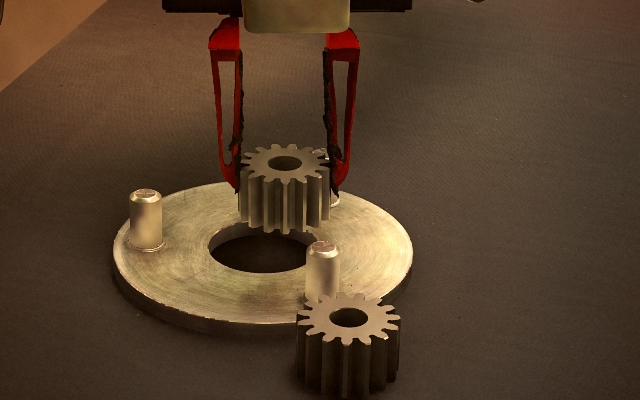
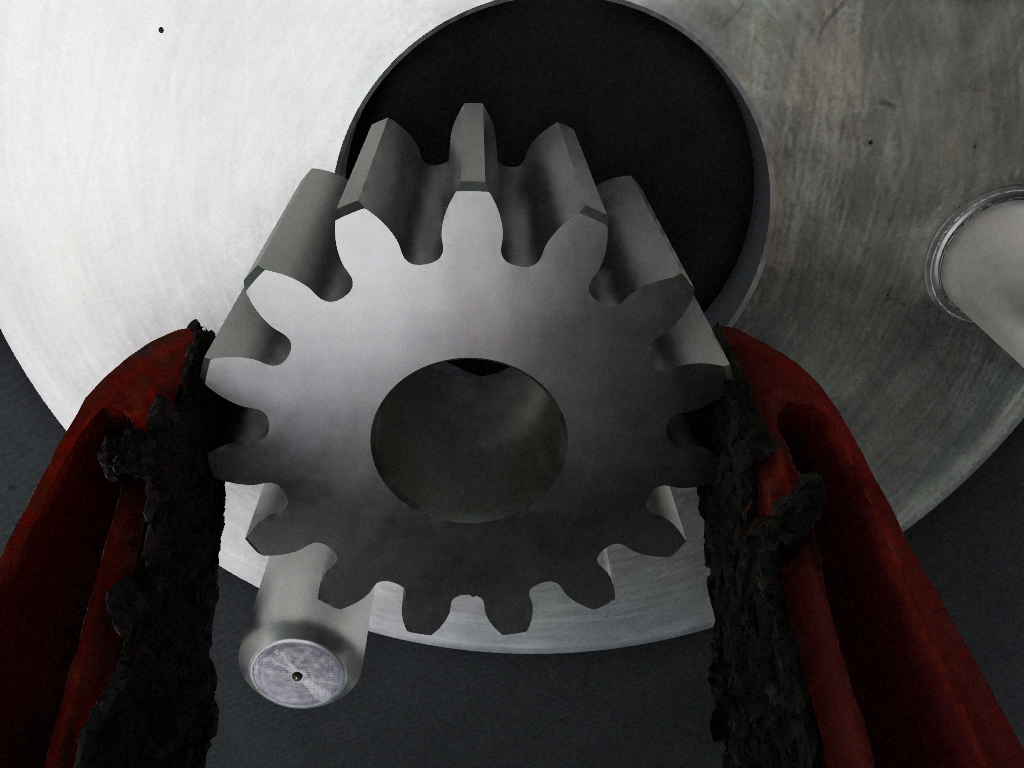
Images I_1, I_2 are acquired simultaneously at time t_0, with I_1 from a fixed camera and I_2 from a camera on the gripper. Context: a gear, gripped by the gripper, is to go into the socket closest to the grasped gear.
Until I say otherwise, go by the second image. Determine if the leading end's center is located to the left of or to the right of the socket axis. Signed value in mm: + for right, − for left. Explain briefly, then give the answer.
Leading end at (471, 311), socket at (554, 230)
Gap along the axis ≈ 15.1 mm
Pushed straight in, it lands at (473, 257)
Its miss has a component of 82.3 px left
Scale that way ≈ 8.5 px/mm
Offset = 82.3 / 8.5 = 9.7 mm
So: -9.7

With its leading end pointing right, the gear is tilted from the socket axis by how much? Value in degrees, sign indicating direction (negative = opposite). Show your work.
Leading end at (471, 311)
20 mm back along its center line: (469, 411)
If it were straight, that would be at (467, 411)
The difference has a component of 3.0 px right
At about 11.83 px/mm, that's 3.0 / 11.83 = 0.3 mm
Its tail end leans asin(0.3 / 20) = 1° that way, so its leading end points left
So: -1

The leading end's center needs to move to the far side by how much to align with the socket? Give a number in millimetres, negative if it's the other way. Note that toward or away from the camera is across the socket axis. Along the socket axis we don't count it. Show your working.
The second image: leading end at (471, 311), socket at (554, 230)
The first image: leading end at (284, 213), socket at (263, 245)
Let g be the gap along the axis, d the offset away from the second image's camera, and s the offset to the right in the second image
s ≈ -9.7 mm
In the second image it looks 6.5 mm out along the axis: 0.35 g + 0.93 d + 0.12 s = 6.5
In the first image it looks 15.0 mm out along the axis: 0.88 g + 0.47 d - 0.05 s = 15.0
Solving: g = 15.1 mm, d = 2.5 mm
So: -2.5
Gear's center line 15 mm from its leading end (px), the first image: (284, 183)
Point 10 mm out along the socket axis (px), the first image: (263, 226)
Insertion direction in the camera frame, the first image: [-0.03, 0.89, 0.45]
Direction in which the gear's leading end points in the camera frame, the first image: [-0.01, 0.89, 0.45]
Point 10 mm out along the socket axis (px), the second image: (559, 262)
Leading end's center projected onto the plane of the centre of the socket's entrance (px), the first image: (283, 242)

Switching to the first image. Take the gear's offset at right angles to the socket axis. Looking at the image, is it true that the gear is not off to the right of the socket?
No

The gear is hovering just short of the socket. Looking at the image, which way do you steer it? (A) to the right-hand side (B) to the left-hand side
B

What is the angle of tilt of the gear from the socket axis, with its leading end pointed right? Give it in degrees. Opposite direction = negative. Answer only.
+1
